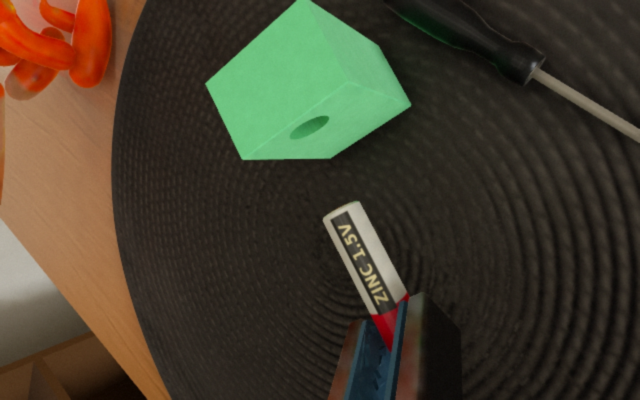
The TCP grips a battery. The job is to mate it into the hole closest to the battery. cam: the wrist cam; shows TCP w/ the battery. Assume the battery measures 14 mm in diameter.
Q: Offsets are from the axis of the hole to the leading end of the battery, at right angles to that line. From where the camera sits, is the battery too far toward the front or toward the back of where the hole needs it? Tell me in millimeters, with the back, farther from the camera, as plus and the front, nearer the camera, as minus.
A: +6 mm

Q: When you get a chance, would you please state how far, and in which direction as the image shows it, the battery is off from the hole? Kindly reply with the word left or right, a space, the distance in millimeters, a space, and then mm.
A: left 3 mm
